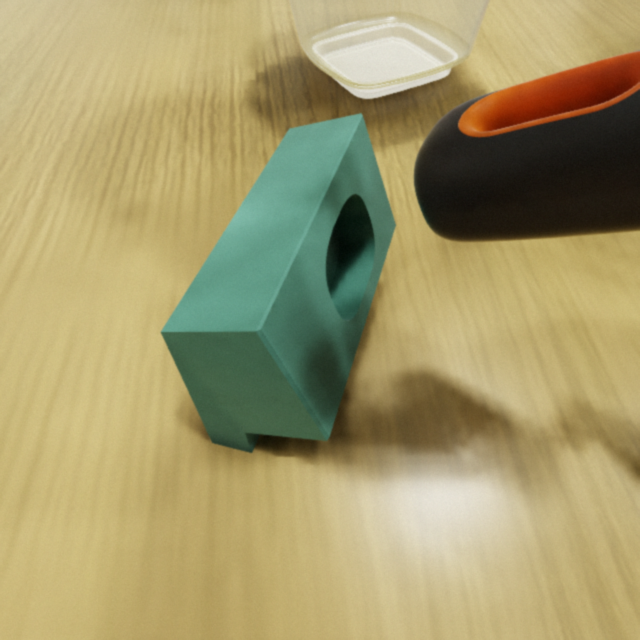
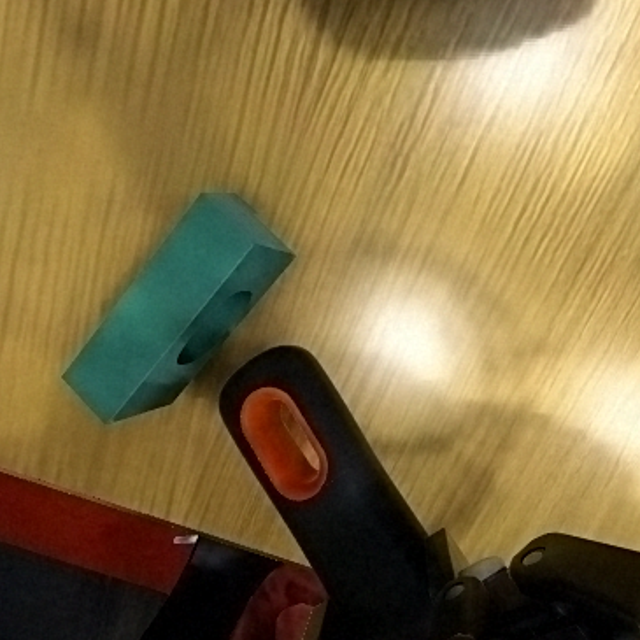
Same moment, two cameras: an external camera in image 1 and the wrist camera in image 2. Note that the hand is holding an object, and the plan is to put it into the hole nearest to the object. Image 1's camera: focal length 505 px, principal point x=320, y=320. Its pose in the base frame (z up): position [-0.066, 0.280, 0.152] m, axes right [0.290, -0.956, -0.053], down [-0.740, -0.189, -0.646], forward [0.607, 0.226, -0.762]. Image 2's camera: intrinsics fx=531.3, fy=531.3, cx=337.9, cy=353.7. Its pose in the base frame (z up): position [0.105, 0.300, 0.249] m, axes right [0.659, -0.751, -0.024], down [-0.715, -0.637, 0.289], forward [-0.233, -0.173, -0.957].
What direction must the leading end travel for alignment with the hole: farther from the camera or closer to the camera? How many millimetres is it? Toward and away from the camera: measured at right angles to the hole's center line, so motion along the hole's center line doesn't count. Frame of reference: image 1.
Farther, 3.9 mm
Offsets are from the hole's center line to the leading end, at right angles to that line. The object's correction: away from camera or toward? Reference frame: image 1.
Away from the camera.
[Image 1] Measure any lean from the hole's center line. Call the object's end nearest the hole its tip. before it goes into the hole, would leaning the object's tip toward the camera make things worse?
no
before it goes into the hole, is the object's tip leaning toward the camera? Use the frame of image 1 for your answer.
no
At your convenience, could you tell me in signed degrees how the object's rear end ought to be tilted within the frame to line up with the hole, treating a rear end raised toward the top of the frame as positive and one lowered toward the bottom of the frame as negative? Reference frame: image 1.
+3°
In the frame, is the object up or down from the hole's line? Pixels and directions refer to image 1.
It's up from the line in the frame.
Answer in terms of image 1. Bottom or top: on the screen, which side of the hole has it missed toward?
top
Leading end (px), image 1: x=429, y=170
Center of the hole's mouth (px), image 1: x=352, y=255
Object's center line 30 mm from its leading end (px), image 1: x=563, y=156
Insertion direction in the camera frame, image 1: [-0.89, 0.02, 0.45]
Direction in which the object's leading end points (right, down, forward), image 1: [-0.80, -0.08, 0.59]
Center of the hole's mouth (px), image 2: x=214, y=328
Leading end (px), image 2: x=251, y=362
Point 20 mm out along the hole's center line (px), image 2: x=251, y=365
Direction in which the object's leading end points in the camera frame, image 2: [-0.56, -0.82, 0.14]
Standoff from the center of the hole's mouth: 23.7 mm
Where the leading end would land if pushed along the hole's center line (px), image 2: x=203, y=313
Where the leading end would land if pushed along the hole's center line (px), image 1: x=339, y=184
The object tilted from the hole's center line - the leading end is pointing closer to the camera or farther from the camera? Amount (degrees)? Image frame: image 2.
0°
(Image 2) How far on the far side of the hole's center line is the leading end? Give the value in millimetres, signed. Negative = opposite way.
-19.6
